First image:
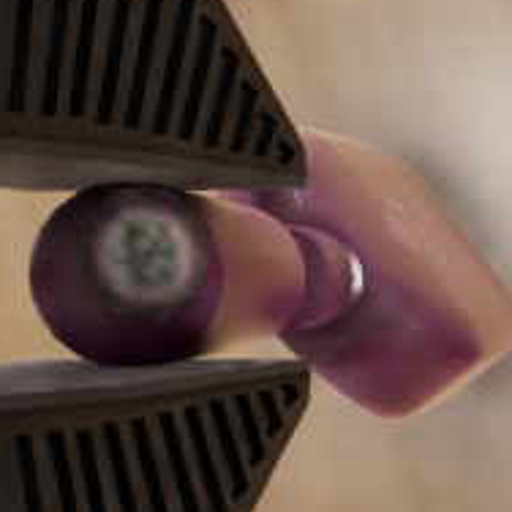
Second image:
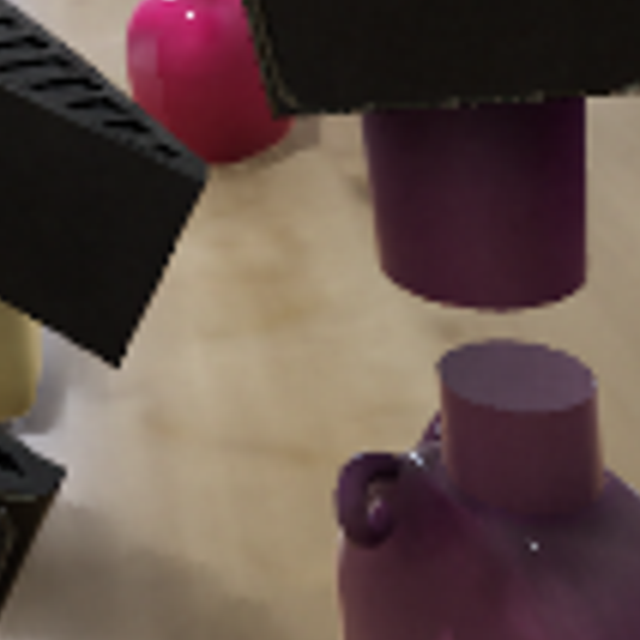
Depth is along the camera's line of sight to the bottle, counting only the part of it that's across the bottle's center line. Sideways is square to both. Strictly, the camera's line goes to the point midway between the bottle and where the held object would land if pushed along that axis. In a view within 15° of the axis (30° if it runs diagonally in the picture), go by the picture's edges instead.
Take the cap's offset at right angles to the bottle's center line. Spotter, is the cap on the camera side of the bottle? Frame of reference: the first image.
No

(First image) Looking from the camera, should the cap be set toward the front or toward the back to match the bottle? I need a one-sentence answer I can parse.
It should be set toward the front.

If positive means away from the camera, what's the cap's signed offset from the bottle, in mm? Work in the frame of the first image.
+1.9 mm
